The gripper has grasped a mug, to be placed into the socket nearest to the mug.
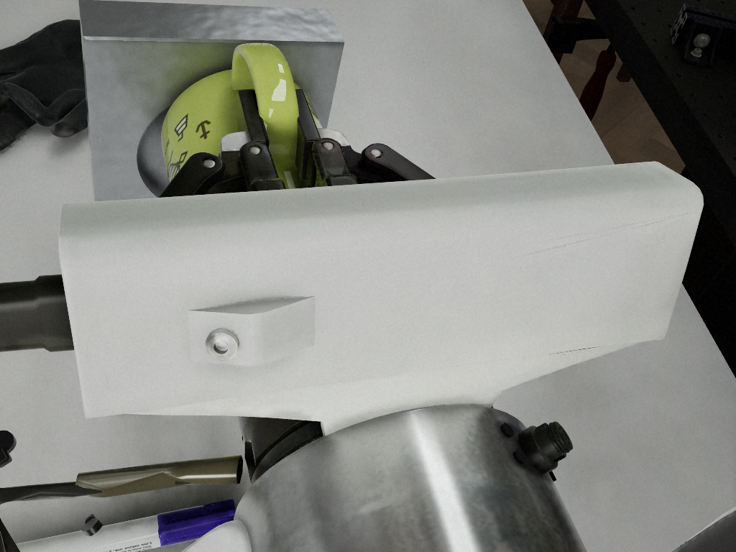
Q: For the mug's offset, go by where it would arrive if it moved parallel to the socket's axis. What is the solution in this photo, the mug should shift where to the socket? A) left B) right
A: A
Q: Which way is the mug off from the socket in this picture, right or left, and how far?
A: Right, 15.7 mm
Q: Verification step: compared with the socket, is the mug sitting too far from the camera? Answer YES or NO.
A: NO
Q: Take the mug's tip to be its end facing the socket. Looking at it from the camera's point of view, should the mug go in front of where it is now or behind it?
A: behind
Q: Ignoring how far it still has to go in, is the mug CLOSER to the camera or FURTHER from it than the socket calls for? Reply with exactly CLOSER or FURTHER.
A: CLOSER
